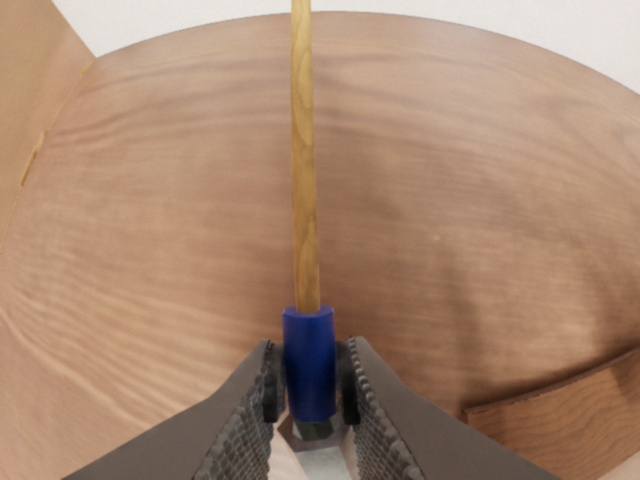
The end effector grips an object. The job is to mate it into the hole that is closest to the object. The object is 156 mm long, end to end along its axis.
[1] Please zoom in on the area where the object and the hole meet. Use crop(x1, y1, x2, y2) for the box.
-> crop(190, 270, 400, 480)
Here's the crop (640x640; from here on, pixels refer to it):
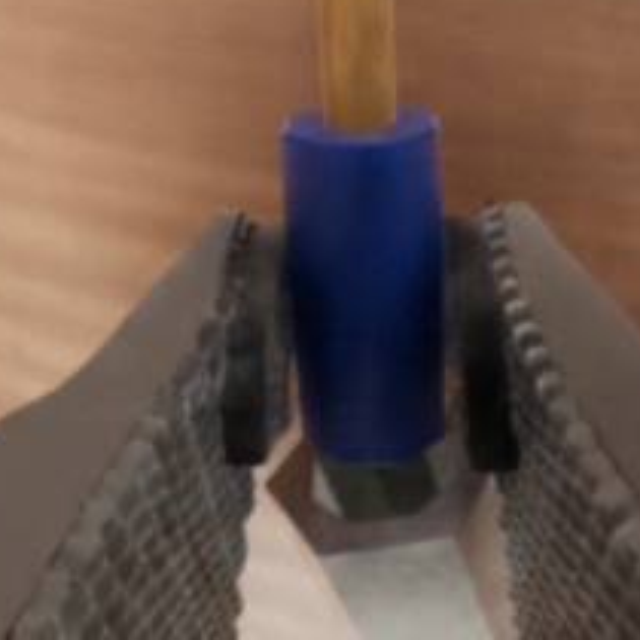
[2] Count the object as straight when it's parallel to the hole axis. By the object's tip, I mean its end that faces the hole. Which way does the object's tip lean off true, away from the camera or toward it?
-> Toward
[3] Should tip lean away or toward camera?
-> away
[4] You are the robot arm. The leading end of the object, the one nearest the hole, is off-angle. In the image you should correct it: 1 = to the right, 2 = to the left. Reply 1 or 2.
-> 1
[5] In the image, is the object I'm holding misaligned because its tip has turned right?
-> No
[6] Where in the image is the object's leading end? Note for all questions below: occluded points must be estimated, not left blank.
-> (374, 428)
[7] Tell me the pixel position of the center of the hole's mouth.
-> (384, 466)
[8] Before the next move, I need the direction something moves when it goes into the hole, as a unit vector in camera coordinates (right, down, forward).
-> [0.24, 0.95, 0.19]
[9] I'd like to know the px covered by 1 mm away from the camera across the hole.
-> 6.0
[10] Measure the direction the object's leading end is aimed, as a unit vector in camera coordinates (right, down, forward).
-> [0.03, 1.00, 0.03]
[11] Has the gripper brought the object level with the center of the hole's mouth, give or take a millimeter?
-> No
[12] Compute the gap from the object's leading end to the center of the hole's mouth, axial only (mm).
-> 6.3 mm
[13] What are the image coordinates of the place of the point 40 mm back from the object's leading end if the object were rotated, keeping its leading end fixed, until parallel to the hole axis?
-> (263, 113)
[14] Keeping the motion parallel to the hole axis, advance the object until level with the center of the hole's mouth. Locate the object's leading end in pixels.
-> (388, 464)
